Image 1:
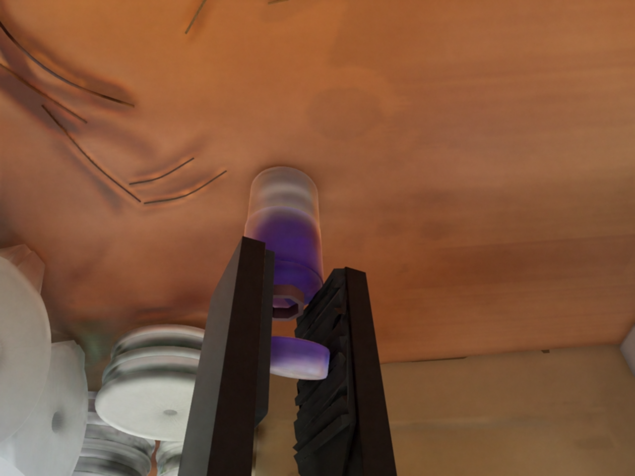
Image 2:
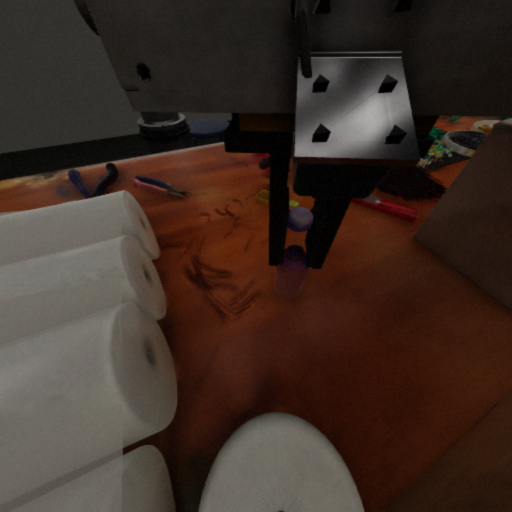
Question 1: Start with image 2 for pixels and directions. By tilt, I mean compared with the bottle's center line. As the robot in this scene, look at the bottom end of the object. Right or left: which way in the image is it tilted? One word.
left
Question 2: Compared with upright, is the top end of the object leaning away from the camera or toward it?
toward
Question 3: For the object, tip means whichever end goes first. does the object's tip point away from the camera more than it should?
yes
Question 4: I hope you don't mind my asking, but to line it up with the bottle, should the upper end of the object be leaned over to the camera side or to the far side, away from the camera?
Far side
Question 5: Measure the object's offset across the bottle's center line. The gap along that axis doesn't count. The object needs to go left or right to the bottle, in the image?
Right
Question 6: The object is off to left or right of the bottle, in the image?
Left
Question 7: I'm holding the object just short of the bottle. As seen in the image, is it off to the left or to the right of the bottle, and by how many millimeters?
To the left, 2 mm
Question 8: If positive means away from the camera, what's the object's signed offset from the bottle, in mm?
+11 mm
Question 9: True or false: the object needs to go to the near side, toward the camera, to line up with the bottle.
True
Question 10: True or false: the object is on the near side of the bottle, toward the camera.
False
